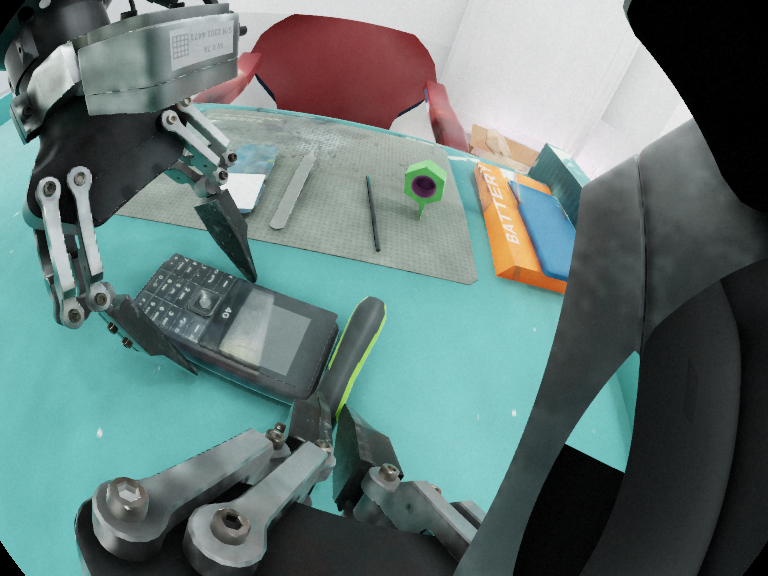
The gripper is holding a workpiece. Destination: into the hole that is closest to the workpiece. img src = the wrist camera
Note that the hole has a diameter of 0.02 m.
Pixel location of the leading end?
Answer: (376, 301)
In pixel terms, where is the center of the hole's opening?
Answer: (423, 186)
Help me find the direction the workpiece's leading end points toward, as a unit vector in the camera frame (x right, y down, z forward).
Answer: [0.38, -0.80, 0.45]
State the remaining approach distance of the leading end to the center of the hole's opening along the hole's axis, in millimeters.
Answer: 134.6 mm
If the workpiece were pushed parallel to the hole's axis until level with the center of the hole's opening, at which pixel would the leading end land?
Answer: (424, 187)
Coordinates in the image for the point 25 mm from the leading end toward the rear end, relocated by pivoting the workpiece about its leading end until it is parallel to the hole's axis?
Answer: (361, 337)
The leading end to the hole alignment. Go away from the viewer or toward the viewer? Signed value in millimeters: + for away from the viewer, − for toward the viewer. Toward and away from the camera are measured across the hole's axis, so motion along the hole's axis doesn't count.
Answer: -0.4
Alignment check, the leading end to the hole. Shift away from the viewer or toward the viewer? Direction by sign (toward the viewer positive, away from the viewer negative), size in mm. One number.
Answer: 0.4
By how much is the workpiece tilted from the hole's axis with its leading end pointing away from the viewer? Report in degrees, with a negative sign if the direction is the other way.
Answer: -15
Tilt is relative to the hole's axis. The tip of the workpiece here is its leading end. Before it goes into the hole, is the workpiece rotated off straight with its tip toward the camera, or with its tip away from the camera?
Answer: It's rotated with its tip toward the camera.
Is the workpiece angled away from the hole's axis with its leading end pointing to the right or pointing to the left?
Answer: right
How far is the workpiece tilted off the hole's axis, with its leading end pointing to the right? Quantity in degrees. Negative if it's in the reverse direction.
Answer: 3
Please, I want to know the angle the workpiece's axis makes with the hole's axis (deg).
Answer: 15 degrees
